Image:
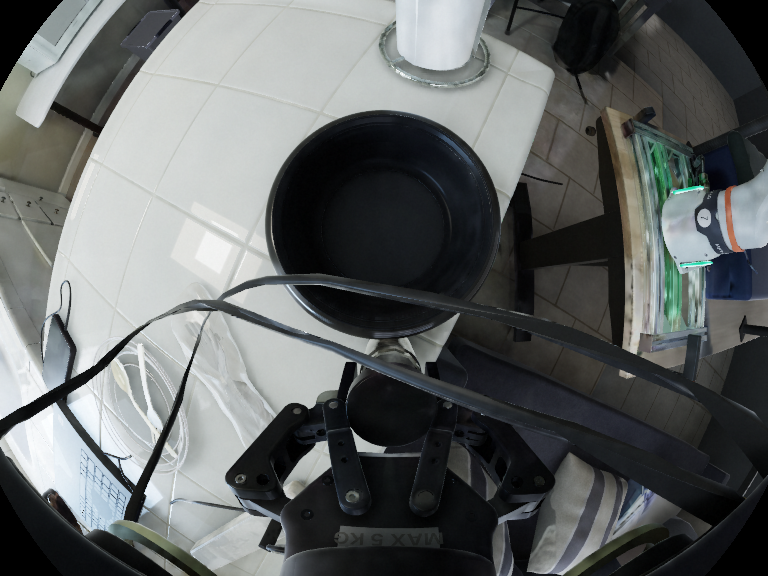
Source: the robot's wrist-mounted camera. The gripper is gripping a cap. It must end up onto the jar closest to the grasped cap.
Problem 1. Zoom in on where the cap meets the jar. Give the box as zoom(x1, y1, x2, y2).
zoom(320, 330, 460, 470)
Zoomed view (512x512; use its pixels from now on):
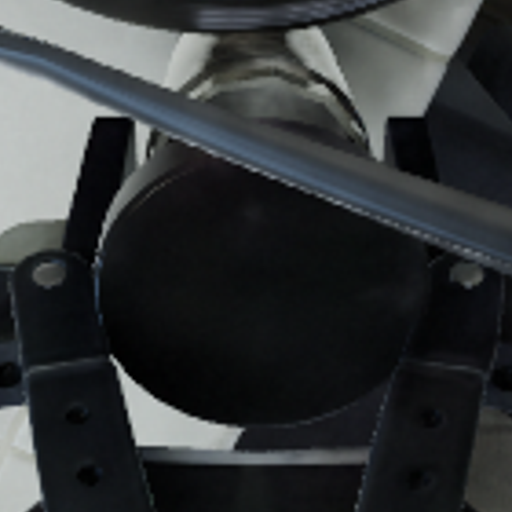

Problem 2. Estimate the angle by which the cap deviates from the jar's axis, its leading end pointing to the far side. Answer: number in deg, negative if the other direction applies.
-8

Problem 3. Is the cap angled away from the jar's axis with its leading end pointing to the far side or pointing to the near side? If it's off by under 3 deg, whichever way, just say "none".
Near side

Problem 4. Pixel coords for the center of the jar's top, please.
[259, 186]

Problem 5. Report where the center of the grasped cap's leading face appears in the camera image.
[260, 261]

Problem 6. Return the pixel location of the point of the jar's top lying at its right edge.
[373, 179]

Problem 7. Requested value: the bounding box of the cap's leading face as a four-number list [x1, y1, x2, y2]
[101, 116, 419, 387]

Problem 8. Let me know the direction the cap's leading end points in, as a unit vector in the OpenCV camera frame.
[0.00, -0.14, 0.99]

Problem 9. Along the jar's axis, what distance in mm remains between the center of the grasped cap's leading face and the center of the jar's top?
33.3 mm

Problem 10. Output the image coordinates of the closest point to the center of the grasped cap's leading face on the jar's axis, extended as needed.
[263, 261]

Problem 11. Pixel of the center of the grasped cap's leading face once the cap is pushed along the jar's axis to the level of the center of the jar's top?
[257, 187]

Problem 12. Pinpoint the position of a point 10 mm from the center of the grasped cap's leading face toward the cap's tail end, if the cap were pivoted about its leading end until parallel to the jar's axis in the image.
[261, 290]
